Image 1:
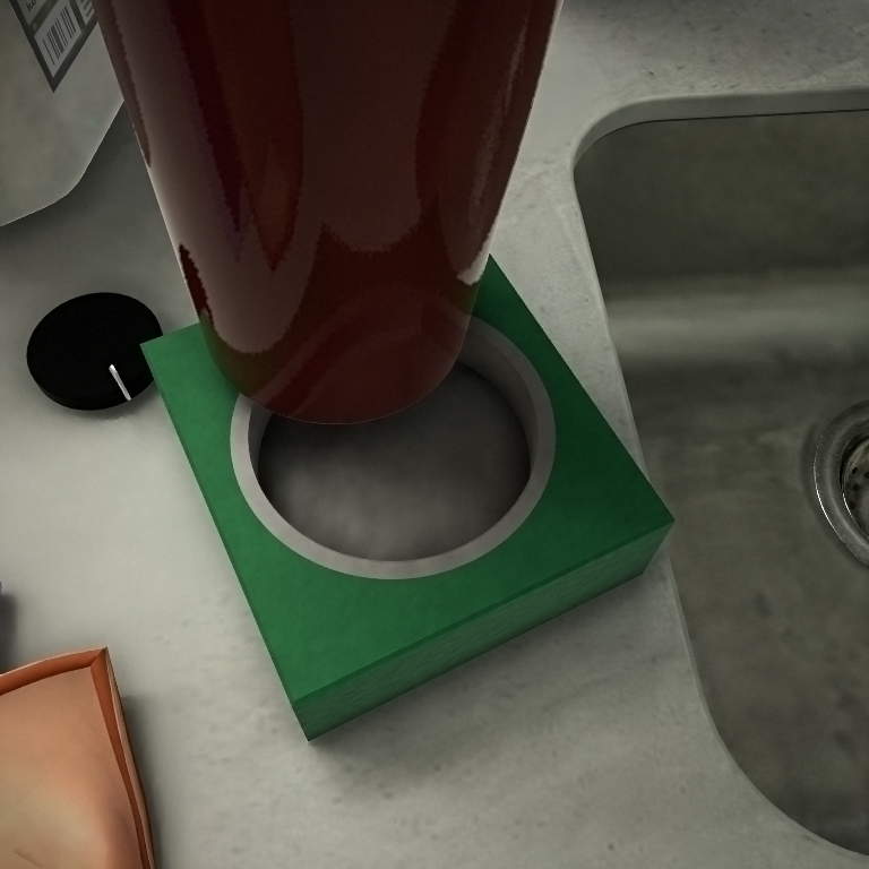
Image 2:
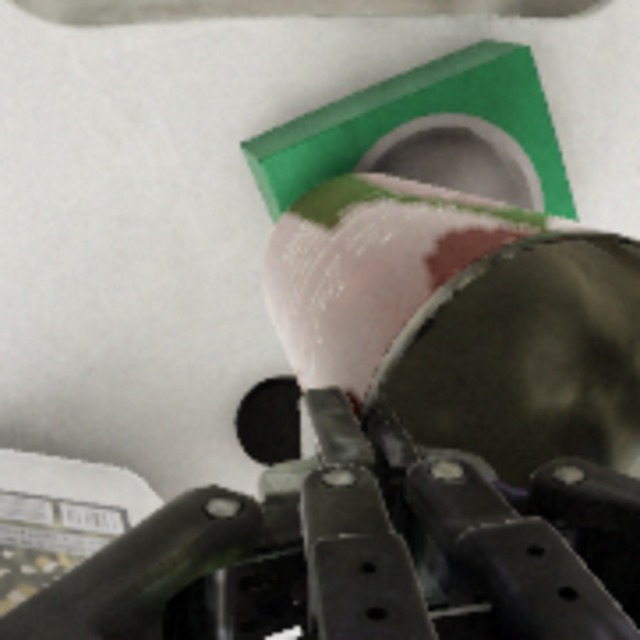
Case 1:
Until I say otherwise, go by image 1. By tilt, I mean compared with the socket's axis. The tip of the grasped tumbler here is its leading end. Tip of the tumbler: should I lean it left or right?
Right.

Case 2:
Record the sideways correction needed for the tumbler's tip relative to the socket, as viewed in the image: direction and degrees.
Right, 3.4°

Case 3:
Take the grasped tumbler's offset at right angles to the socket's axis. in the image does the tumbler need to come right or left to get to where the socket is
right

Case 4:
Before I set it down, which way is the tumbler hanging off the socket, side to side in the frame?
Left

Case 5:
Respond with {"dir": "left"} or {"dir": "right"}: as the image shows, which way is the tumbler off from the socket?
{"dir": "left"}

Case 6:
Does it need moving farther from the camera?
No.
